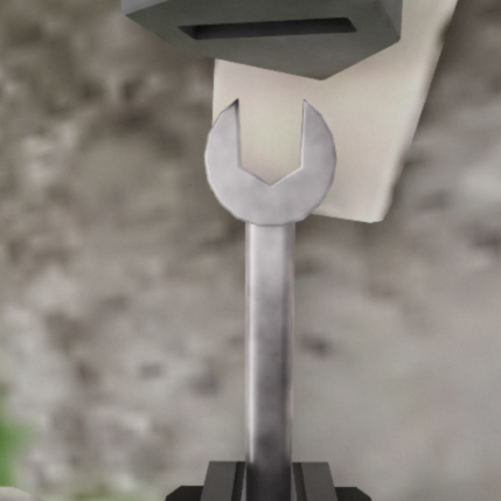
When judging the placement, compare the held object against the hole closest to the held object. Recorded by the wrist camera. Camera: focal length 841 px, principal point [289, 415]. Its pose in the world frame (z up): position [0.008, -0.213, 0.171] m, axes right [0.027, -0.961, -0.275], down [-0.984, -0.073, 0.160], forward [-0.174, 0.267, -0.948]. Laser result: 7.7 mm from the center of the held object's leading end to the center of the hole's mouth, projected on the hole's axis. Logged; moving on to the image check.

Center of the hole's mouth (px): [266, 29]

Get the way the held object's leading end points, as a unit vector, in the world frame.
[1.00, 0.01, 0.04]
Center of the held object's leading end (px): [271, 99]
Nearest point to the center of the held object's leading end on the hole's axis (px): [265, 81]

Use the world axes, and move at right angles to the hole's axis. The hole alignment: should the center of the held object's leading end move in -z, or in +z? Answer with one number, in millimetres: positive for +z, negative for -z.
13.5

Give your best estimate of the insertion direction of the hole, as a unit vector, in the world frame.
[1.00, 0.00, 0.00]
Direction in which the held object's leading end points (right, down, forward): [0.01, -0.98, -0.21]

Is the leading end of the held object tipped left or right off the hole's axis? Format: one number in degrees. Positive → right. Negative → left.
-1

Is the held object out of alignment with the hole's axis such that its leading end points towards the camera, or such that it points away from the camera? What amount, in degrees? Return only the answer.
Towards, 2°
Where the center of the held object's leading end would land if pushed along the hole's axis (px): [272, 51]

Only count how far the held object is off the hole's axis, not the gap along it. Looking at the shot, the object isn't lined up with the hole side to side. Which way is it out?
Right

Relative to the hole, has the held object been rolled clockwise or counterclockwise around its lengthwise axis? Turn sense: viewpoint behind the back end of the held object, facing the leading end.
Clockwise

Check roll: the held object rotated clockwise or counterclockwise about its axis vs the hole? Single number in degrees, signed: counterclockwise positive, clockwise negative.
-16

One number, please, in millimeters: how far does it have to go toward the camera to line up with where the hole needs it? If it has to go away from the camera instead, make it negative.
+13.9 mm

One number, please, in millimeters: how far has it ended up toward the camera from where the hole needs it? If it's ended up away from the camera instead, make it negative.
-13.9 mm
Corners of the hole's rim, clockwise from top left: [175, 26], [347, 17], [358, 32], [194, 39]

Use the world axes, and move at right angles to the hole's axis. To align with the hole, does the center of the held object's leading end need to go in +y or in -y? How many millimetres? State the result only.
-y, 3.3 mm
